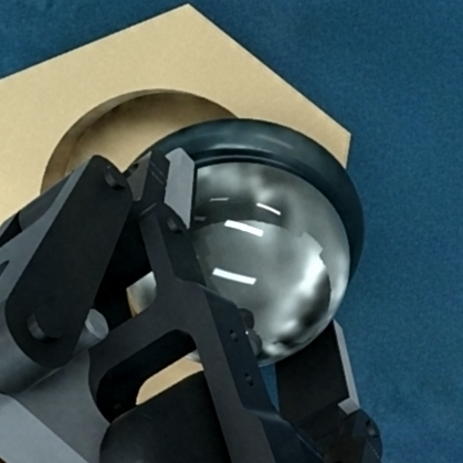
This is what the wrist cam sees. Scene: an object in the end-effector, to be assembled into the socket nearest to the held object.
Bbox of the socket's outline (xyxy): [39, 89, 281, 327]
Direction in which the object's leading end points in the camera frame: [-0.07, -0.48, 0.88]

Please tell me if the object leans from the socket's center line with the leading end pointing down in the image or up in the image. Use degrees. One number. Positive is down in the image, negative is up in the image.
-22

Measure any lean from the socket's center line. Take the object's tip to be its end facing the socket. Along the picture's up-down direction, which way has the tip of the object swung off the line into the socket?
Upward
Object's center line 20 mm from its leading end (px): [238, 272]
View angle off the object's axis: 32°
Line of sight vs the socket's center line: 10°
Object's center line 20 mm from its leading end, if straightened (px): [236, 248]
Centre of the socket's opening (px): [161, 210]
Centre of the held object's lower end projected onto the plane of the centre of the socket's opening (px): [236, 226]
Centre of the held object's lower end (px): [236, 236]

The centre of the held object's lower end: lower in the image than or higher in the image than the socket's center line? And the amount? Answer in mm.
5.7 mm lower

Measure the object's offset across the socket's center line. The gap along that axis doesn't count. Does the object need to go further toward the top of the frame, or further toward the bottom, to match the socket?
Further toward the top
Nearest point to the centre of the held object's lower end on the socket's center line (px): [154, 219]
